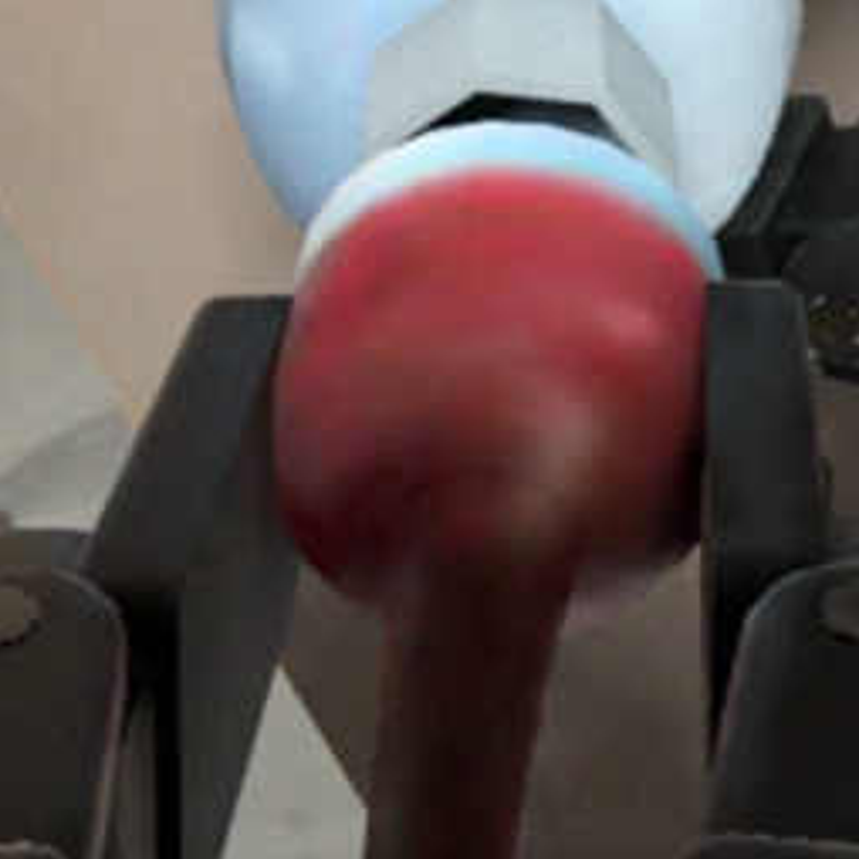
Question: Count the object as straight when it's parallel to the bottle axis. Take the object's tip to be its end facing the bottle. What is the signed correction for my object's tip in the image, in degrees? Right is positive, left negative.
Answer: -4°
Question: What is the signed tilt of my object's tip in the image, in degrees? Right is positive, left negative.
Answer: 4°
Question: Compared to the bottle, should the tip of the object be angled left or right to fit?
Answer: Left.
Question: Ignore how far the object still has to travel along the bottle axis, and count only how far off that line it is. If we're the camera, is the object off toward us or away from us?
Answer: away from us
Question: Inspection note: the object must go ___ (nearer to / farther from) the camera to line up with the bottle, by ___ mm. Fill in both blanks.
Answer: Nearer to, 2.1 mm
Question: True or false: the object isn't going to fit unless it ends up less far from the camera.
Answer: True
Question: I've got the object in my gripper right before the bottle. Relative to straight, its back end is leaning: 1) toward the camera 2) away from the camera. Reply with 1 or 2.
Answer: 2
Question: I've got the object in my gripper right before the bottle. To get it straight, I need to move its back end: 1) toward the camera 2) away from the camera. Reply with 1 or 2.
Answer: 1
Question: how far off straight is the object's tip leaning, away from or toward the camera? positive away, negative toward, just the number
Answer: -5°
